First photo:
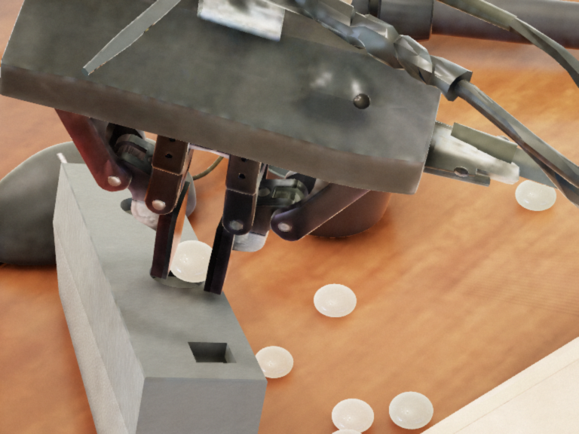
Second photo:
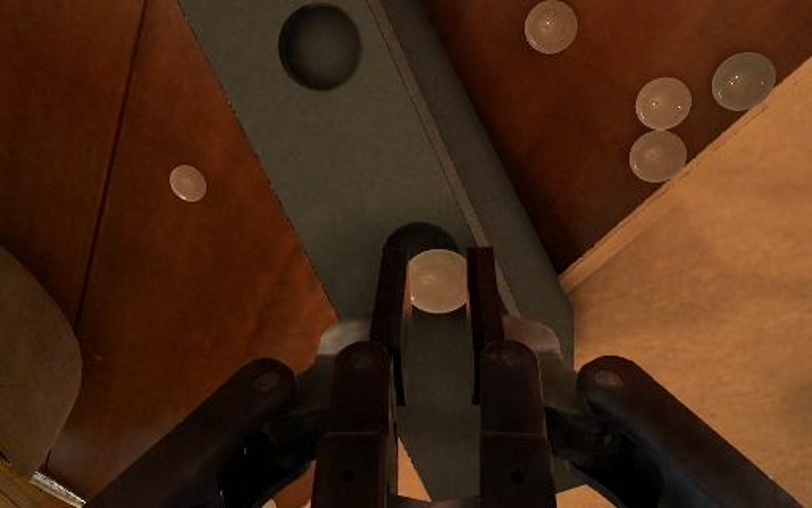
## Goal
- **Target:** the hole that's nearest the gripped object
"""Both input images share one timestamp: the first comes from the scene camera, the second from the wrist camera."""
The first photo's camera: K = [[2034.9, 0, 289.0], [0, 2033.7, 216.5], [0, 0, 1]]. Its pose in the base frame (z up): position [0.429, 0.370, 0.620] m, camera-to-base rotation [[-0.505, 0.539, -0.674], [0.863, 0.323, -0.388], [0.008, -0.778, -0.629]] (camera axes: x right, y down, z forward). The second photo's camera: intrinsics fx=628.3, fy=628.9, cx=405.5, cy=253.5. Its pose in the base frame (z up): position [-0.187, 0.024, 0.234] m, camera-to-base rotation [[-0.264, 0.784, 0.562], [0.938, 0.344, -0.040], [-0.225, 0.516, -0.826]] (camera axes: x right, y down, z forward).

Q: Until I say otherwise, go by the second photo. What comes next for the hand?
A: Tilt the gripped object's back end 9 degrees left and 19 degrees towards the camera, pivoting on its leading end. Shift the gripped object 6.0 mm left. Then push it straight in.
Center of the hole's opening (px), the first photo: (176, 275)
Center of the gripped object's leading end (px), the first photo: (191, 268)
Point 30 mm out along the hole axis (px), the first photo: (188, 207)
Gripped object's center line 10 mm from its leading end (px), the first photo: (194, 251)
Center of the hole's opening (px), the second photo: (419, 260)
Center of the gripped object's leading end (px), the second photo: (438, 272)
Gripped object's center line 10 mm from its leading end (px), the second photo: (437, 295)
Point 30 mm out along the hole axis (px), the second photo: (406, 294)
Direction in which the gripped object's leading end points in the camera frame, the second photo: [0.06, -0.59, 0.81]
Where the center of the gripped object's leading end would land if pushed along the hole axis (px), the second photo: (439, 267)
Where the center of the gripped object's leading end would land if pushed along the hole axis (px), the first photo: (189, 280)
